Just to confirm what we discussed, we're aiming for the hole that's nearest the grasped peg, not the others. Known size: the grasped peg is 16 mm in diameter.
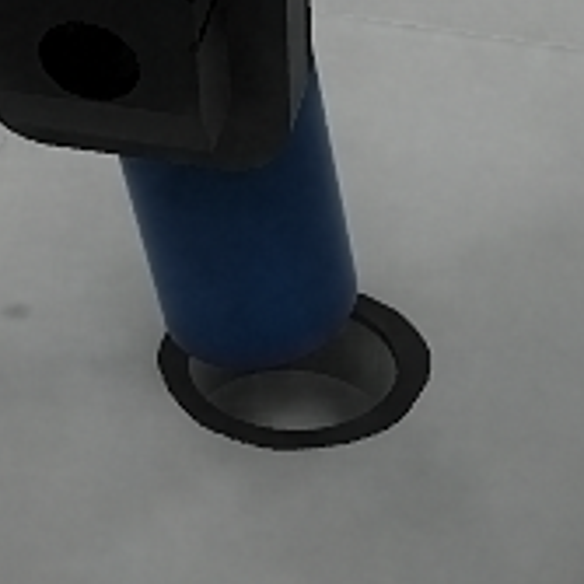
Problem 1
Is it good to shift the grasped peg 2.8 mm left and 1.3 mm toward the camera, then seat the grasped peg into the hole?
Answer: Not yet. That move goes the wrong way. Swing the grasped peg's upper end 10 degrees right and 8 degrees away from the camera, pivoting on its leading end. Move the grasped peg 2.8 mm right and 1.3 mm toward the camera. Then guide it straight in.
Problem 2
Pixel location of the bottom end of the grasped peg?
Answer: [260, 300]
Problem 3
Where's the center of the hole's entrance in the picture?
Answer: [293, 361]
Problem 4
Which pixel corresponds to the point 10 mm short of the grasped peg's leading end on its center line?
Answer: [240, 211]
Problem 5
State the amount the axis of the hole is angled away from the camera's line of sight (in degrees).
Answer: 51
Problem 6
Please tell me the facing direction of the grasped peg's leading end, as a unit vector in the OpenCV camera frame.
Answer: [0.16, 0.70, 0.70]
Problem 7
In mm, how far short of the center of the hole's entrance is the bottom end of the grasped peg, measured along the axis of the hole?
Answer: 5.2 mm
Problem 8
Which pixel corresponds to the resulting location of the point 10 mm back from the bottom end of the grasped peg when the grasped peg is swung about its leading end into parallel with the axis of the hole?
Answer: [263, 199]
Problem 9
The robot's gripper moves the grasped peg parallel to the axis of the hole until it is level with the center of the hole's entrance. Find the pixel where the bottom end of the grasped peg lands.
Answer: [259, 350]
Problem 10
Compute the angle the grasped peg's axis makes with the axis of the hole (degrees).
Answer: 13
